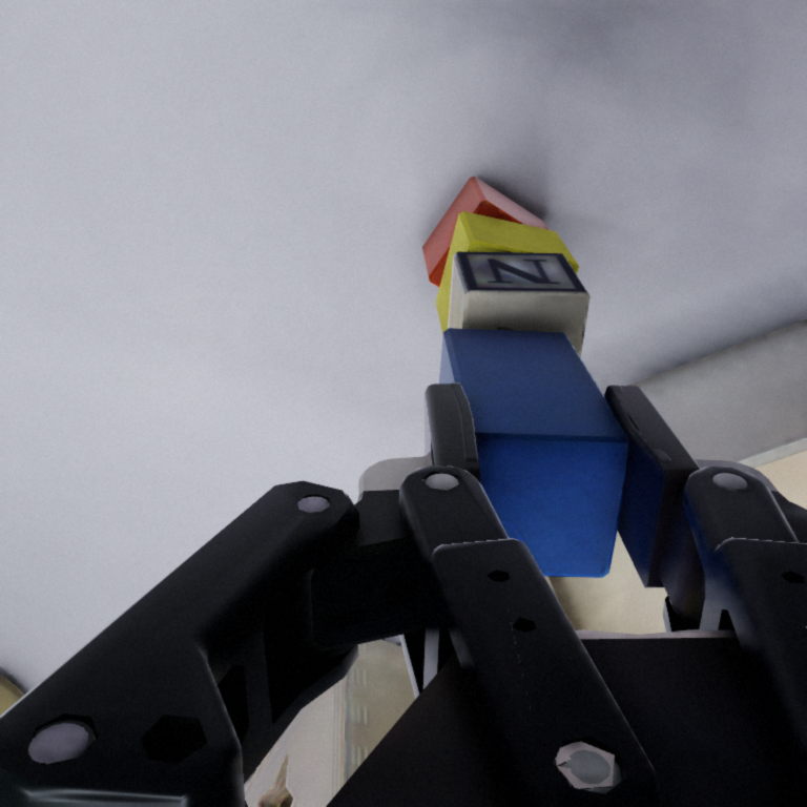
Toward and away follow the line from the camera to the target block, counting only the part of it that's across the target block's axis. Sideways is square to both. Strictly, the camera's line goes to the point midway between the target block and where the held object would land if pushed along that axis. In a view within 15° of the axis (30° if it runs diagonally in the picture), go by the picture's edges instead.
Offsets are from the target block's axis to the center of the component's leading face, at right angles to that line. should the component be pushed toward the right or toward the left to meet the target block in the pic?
toward the right
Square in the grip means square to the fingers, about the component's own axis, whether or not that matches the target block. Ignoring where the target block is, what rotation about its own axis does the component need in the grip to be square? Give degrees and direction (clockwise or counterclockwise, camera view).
2° counterclockwise
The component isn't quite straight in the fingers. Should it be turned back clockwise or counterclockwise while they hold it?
It should be turned back counterclockwise, 2 degrees.
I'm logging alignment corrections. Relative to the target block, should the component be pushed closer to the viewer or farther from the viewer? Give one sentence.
It should be pushed closer to the viewer.
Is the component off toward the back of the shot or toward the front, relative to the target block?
Toward the back
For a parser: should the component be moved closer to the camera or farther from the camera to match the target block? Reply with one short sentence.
It should be moved closer to the camera.
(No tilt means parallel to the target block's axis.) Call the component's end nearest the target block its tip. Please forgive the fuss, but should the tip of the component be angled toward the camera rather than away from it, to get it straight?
Yes
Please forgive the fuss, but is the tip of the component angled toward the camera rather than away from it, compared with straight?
No
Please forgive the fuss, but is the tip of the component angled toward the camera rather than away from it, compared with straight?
No
